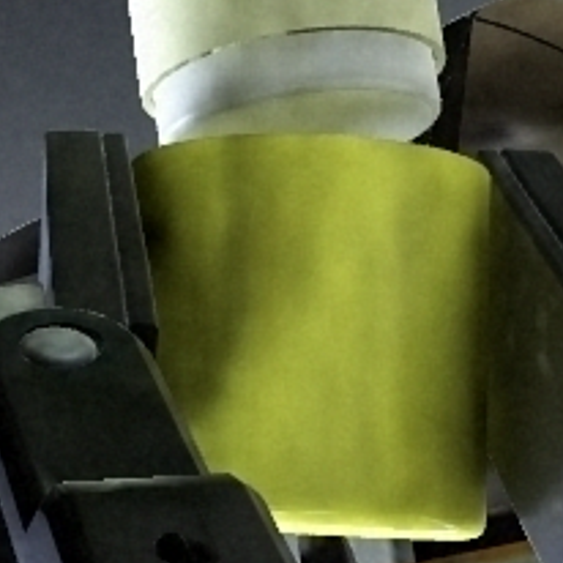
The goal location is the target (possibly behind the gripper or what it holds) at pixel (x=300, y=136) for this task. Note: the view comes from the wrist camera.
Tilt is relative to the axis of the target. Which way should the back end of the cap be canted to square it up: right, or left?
It should be canted right.
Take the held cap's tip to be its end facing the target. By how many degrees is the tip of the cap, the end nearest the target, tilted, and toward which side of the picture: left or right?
10° to the right
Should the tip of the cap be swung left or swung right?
It should be swung left.
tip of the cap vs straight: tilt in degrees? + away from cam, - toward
-4°
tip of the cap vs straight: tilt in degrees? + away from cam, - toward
-4°
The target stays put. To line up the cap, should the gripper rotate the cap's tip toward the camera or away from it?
Rotate the tip 4° away from the camera.
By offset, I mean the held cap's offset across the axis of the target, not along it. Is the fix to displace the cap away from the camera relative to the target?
Yes
